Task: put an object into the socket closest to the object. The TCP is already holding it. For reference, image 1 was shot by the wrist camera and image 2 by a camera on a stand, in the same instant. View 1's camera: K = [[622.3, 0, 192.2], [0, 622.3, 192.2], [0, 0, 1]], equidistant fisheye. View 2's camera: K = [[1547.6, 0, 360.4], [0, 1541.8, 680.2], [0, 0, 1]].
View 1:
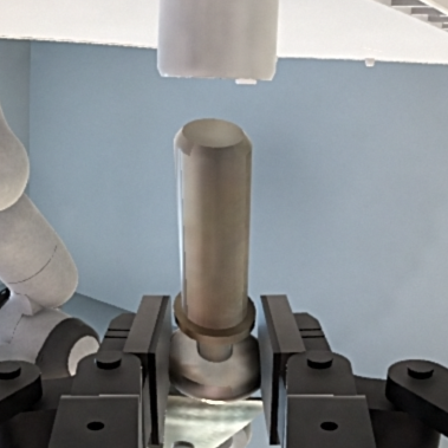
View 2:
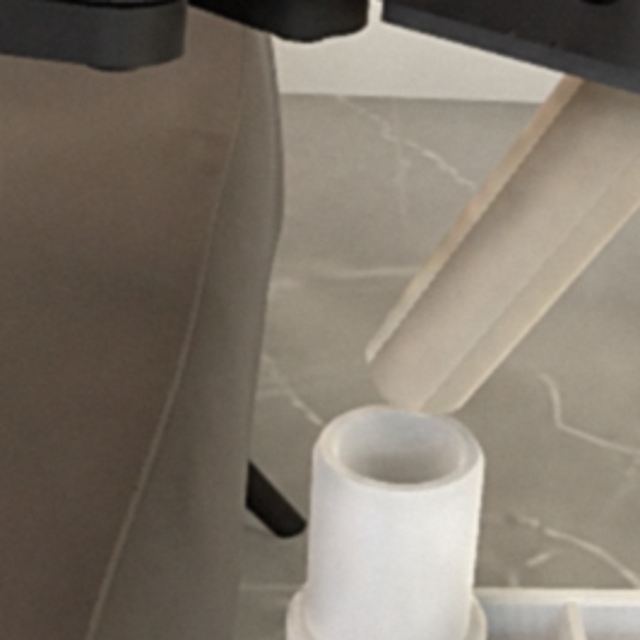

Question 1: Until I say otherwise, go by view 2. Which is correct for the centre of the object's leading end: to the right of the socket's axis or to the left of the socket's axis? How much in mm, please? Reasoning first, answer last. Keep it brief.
Leading end at (406, 378), socket at (399, 446)
Gap along the axis ≈ 9.2 mm
Pushed straight in, it lands at (401, 447)
Its miss has a component of 2.3 px to the right
Scale that way ≈ 8.54 px/mm
Offset = 2.3 / 8.54 = 0.3 mm
Answer: right, 0.3 mm

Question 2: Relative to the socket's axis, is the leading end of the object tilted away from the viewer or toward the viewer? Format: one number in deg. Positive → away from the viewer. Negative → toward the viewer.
16

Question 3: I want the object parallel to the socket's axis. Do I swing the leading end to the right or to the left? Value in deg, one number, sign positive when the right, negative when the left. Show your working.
Leading end at (406, 378)
30 mm back along its center line: (549, 192)
If it were straight, that would be at (426, 116)
The difference has a component of 127.8 px to the right
At about 10.08 px/mm, that's 127.8 / 10.08 = 12.7 mm
Its tail end leans asin(12.7 / 30) = 25° that way, so its leading end points to the left
Answer: 25
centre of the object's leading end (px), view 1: (213, 131)
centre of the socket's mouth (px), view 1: (216, 77)
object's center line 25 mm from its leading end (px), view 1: (209, 236)
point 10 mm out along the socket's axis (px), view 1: (213, 135)
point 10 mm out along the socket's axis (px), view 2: (405, 371)
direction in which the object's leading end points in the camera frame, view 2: [-0.45, 0.46, 0.76]
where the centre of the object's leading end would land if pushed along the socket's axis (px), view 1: (215, 77)
